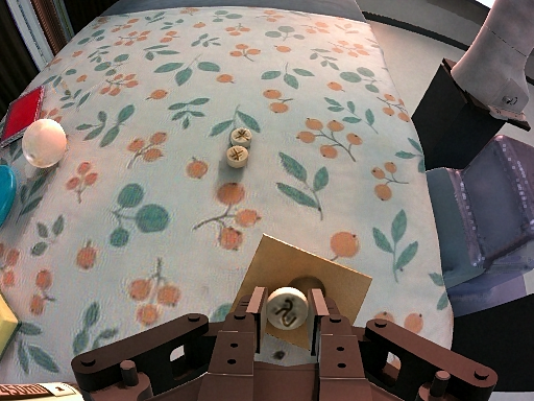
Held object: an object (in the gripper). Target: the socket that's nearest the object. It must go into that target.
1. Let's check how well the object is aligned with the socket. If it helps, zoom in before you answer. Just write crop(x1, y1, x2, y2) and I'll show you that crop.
crop(190, 230, 340, 380)
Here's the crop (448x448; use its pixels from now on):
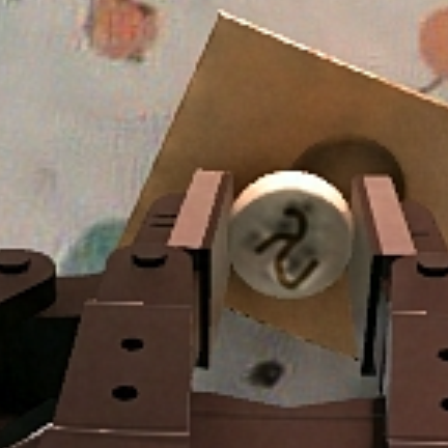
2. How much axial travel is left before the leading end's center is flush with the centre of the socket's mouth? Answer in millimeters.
Unclear from nearly end-on: probably 0 to 18 mm. A look from the side would help.
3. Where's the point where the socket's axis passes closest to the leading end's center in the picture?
(349, 207)
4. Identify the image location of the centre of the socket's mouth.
(346, 197)
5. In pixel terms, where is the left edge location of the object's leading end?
(230, 225)
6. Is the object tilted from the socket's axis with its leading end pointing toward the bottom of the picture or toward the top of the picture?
up
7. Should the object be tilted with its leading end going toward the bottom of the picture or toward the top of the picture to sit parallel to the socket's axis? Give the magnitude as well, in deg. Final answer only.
12° down
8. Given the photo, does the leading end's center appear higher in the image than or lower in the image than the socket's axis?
lower
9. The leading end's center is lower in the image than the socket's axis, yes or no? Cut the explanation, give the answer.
yes
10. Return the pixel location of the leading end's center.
(290, 225)
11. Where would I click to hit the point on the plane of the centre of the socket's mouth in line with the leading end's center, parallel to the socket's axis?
(291, 213)
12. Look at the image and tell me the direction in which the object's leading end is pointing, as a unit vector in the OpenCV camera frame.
[0.09, 0.00, 1.00]
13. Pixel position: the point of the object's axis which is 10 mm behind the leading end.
(289, 245)
